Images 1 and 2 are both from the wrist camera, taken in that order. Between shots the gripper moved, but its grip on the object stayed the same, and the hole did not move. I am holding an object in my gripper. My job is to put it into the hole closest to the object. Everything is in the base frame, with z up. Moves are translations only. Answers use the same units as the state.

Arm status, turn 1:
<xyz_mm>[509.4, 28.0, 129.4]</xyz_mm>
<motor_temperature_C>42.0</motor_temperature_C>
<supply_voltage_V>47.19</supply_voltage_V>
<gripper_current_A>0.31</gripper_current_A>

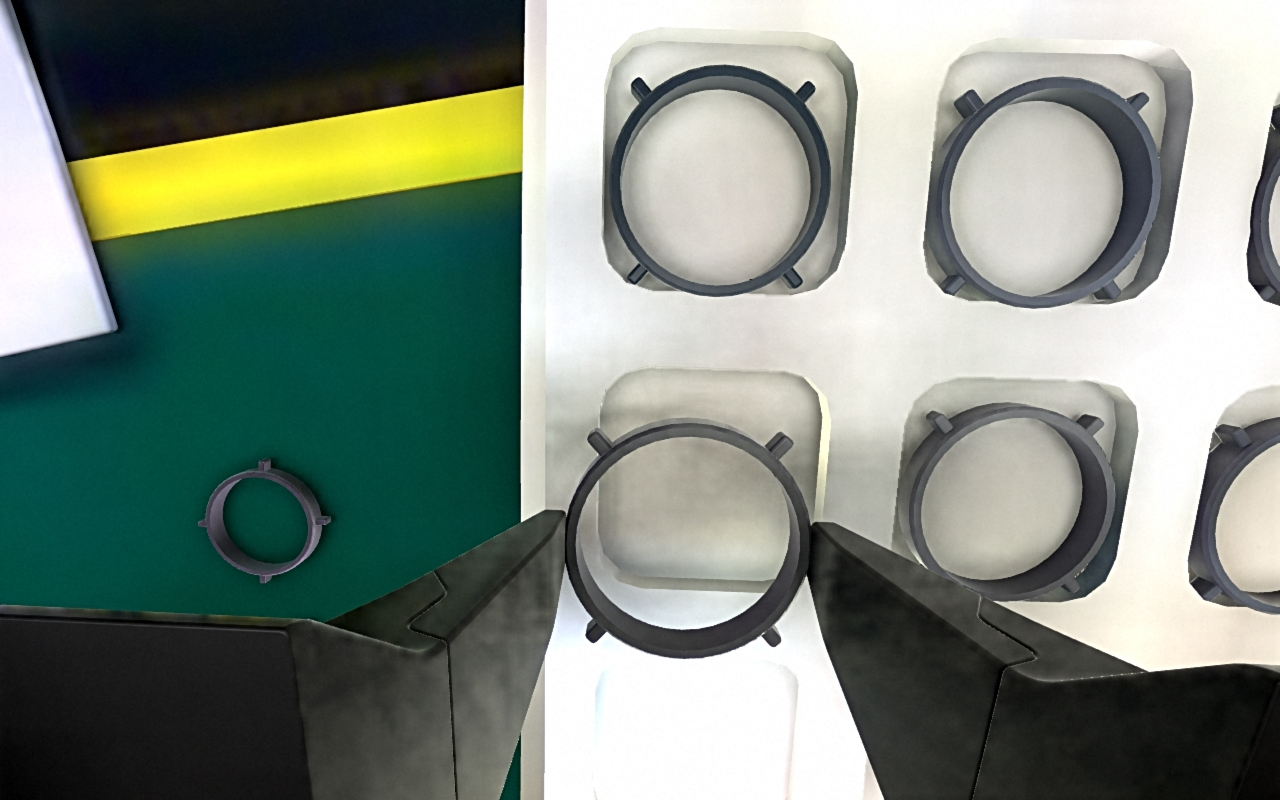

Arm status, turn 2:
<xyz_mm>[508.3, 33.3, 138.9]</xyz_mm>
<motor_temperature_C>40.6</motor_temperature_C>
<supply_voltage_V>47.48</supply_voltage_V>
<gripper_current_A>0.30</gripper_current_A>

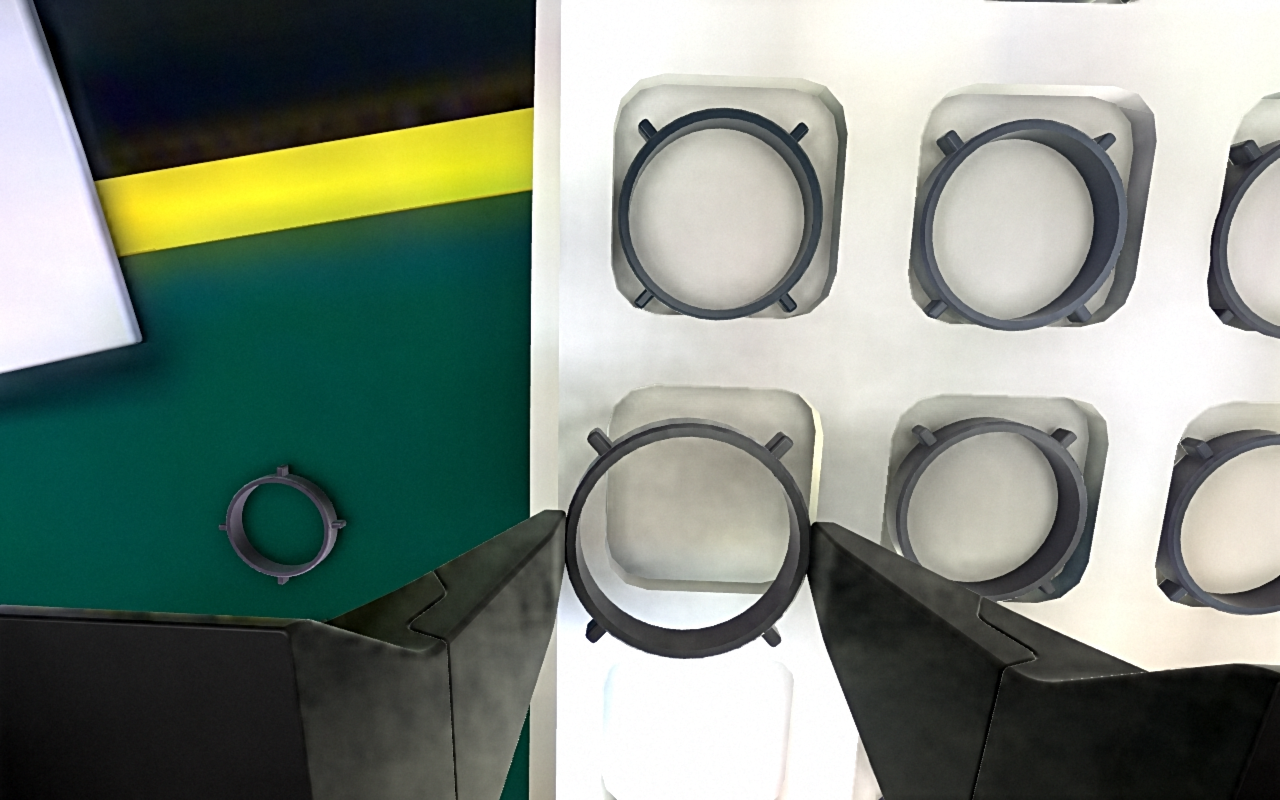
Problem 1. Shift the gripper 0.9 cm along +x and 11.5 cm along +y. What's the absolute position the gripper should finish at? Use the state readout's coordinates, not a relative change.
[517.3, 148.3, 138.9]
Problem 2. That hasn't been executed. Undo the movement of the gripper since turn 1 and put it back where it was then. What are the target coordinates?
[509.4, 28.0, 129.4]
